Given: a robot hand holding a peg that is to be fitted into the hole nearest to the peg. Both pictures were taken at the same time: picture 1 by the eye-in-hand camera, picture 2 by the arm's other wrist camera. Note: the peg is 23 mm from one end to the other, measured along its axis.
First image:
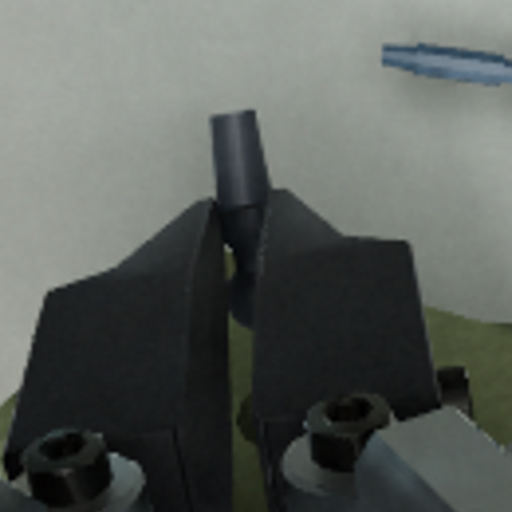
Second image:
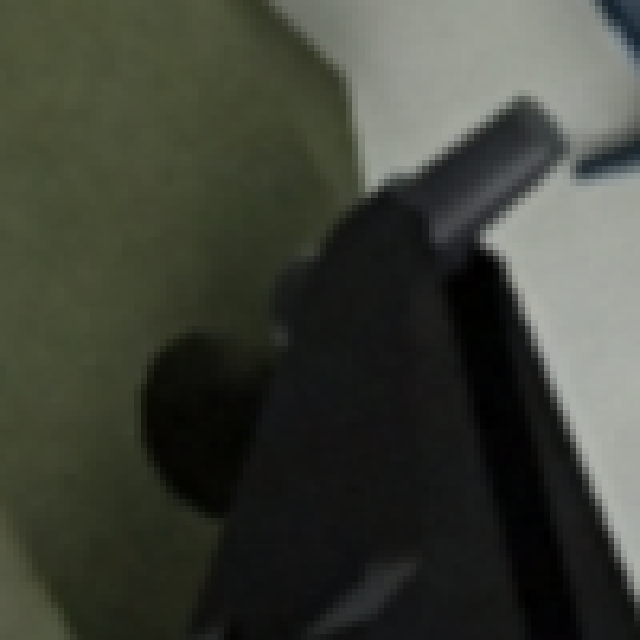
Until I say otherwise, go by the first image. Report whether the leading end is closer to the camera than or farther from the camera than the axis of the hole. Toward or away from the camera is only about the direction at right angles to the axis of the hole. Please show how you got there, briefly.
The first image: leading end at (264, 330), hole at (296, 405)
The second image: leading end at (282, 337), hole at (223, 424)
Let g be the gap along the axis, d the offset away from the first image's camera, and s the offset to the right in the first image
s ≈ -0.4 mm
In the first image it looks 8.4 mm out along the axis: 0.8 g + 0.6 d = 8.4
In the second image it looks -3.9 mm across the axis (down is positive): -0.91 d + 0.43 s = -3.9
Solving: g = 7.4 mm, d = 4.1 mm
Answer: farther
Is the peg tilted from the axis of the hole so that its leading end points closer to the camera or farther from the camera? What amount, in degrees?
closer, 22°
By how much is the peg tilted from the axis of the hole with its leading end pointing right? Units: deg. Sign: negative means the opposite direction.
-12
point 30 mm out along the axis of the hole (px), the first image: (206, 167)
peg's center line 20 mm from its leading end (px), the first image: (236, 141)
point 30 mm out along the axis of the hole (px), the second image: (521, 306)
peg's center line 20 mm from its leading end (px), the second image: (507, 157)
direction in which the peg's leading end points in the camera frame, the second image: [-0.71, 0.65, 0.27]
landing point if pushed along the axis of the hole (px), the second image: (217, 365)
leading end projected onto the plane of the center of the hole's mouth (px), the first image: (285, 384)
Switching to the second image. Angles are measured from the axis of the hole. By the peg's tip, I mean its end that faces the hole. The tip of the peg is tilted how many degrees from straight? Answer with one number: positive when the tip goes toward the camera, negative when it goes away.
+21°
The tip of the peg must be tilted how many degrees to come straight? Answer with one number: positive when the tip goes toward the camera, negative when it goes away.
-21°
